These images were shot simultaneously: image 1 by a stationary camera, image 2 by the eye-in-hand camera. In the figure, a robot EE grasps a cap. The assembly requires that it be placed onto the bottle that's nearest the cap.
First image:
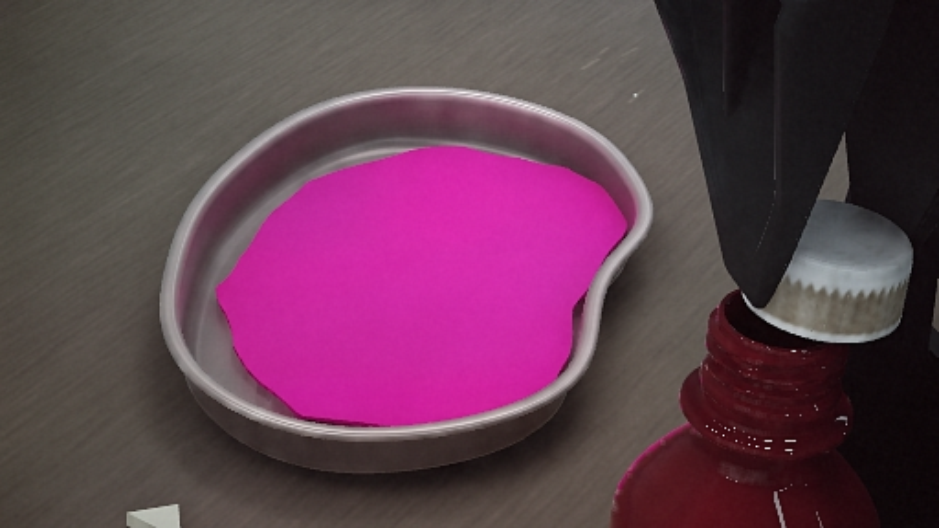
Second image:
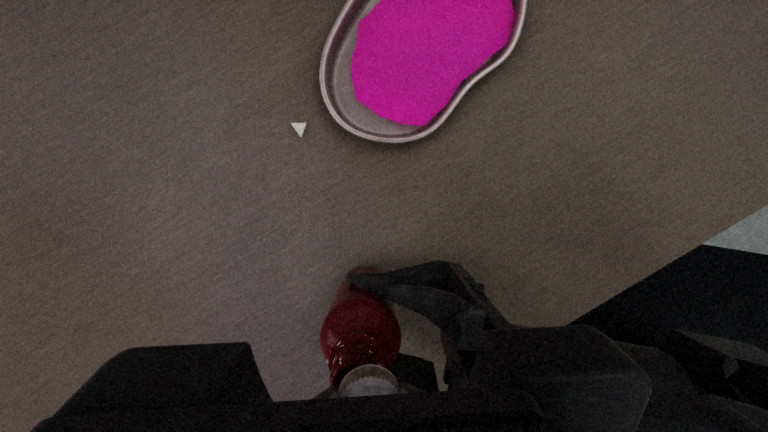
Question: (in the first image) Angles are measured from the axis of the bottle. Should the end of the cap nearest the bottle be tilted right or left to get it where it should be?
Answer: right
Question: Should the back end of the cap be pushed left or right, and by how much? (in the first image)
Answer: Left, 1.7°
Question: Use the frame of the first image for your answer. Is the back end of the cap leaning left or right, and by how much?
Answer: Right, 1.7°
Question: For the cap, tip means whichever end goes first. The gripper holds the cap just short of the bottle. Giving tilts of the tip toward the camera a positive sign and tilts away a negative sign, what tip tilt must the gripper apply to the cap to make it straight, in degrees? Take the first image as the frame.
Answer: -3.5°
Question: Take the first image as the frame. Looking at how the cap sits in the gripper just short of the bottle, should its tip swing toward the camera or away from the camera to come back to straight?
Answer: Its tip should swing 3.5° away from the camera.
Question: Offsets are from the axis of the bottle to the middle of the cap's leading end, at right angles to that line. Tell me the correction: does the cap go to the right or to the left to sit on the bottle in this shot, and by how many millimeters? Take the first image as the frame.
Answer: To the left, 6.8 millimeters
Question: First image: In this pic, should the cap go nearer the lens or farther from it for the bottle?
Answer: Nearer
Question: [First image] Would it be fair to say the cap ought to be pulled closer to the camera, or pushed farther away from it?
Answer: pulled
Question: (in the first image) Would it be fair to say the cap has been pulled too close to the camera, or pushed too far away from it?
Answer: pushed
